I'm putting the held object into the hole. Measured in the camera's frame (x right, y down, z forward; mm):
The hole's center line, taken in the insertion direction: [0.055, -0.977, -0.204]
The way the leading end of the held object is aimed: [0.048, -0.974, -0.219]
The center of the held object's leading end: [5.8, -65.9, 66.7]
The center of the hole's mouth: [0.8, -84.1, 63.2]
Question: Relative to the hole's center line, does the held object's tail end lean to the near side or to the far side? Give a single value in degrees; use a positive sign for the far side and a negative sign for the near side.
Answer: 0.9
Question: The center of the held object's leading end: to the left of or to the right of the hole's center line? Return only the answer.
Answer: Right
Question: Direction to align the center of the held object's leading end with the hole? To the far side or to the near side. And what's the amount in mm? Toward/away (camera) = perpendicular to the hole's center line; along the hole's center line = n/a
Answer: Far side, 0.3 mm
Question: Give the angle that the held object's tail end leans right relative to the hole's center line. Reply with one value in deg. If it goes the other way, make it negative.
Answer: 0.4
